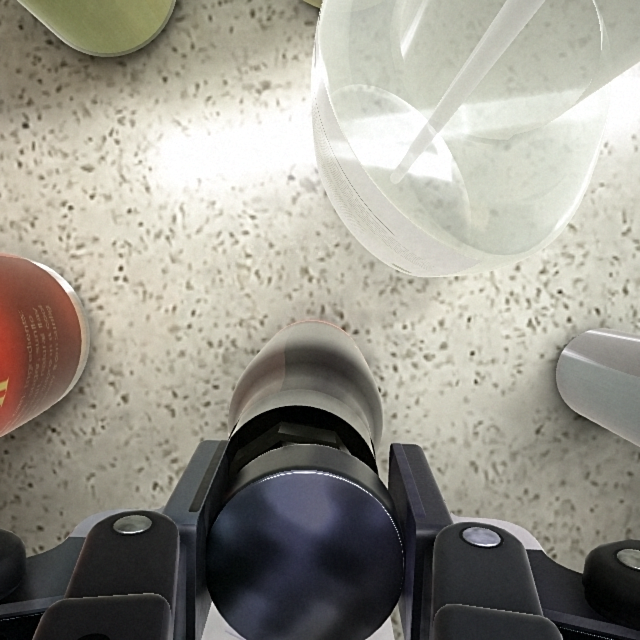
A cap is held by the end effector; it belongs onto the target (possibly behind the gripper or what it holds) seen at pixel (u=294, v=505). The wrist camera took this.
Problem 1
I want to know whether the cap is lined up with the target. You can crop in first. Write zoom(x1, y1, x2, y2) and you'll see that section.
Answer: zoom(120, 320, 440, 640)
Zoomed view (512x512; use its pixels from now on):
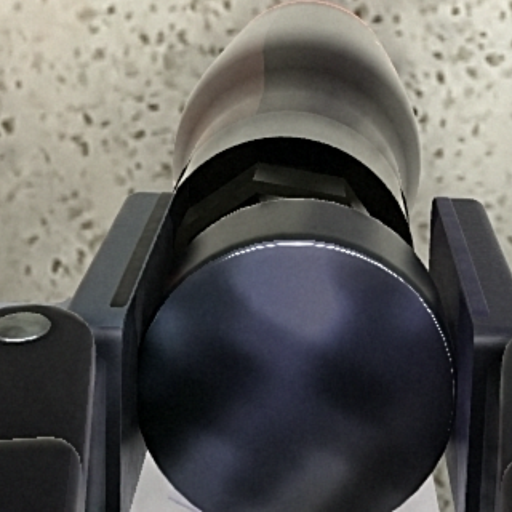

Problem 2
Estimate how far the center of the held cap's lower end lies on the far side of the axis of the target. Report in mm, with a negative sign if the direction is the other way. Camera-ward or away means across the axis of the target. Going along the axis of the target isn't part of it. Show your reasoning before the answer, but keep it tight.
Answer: Leading end at [299, 336], target at [279, 296]
Gap along the axis ≈ 2.9 mm
Pushed straight on, it lands at [300, 326]
Its miss has a component of 28.2 px to the far side
Scale that way ≈ 8.61 px/mm
Offset = 28.2 / 8.61 = 3.3 mm
=> 3.3

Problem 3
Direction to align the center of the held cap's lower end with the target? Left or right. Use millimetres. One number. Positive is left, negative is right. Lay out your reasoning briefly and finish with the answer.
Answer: Leading end at [299, 336], target at [279, 296]
Gap along the axis ≈ 2.9 mm
Pushed straight on, it lands at [300, 326]
Its miss has a component of 23.5 px right
Scale that way ≈ 8.82 px/mm
Offset = 23.5 / 8.82 = 2.7 mm
=> 2.7
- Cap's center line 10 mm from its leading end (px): [296, 382]
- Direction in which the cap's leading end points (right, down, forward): [0.01, -0.13, 0.99]
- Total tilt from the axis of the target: 4 degrees
